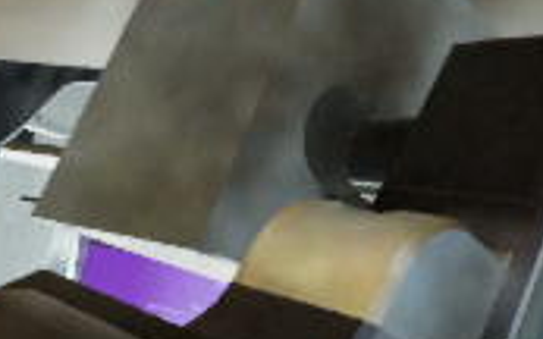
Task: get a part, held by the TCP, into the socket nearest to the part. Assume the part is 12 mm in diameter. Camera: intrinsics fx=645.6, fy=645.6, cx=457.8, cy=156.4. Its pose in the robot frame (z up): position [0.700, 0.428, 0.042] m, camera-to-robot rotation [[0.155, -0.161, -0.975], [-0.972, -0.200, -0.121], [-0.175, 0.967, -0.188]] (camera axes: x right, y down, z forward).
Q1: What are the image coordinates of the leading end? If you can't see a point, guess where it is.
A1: [376, 158]

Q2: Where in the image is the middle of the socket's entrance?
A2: [345, 139]

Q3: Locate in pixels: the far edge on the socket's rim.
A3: [381, 141]

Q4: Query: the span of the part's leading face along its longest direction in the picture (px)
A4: 86 px

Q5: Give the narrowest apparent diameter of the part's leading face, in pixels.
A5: 59 px

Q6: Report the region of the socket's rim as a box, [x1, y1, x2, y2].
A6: [303, 85, 381, 193]

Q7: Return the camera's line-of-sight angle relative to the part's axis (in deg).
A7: 46.7°

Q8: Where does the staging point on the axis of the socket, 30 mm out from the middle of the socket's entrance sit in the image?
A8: [514, 144]

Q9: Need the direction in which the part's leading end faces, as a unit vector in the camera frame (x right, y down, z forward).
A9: [-0.81, -0.03, 0.59]

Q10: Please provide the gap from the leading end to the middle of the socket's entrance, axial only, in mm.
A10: 10.2 mm

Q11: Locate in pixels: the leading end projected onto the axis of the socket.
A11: [395, 141]

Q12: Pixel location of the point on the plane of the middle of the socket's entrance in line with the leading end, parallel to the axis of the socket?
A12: [325, 155]

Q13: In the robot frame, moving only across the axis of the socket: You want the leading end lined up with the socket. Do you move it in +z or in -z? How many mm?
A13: -z, 3.4 mm

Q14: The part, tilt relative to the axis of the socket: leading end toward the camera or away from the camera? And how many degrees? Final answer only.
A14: away, 0.7°

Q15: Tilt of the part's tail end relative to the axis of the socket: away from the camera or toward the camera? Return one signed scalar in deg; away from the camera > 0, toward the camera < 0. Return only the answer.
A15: -0.7

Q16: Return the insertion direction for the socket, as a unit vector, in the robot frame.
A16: [-0.69, 0.73, 0.00]

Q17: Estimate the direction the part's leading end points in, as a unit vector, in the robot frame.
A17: [-0.69, 0.72, 0.00]

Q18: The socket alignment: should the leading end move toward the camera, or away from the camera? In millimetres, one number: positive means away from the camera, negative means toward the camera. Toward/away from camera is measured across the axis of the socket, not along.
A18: 3.9

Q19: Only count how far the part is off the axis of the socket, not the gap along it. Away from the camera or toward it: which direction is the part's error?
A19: Toward the camera.

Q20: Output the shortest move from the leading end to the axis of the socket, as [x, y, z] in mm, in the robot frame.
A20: [-2.3, -2.2, -3.4]

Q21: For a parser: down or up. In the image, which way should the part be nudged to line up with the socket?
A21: up
